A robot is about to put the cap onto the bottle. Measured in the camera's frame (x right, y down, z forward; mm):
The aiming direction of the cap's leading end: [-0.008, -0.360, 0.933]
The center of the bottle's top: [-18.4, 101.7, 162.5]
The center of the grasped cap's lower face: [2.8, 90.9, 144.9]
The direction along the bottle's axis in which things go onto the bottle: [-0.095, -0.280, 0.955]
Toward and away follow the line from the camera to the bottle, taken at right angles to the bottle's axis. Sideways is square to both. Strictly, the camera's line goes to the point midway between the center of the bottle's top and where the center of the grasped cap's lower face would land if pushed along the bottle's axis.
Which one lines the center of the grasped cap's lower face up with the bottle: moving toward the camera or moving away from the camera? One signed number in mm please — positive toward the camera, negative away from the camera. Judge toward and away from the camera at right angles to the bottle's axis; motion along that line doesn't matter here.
-14.8
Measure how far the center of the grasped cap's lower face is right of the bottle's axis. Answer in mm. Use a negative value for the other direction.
20.1
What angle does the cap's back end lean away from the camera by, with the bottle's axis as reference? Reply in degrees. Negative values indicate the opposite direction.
5
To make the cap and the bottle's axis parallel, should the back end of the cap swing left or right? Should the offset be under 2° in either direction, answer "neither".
right
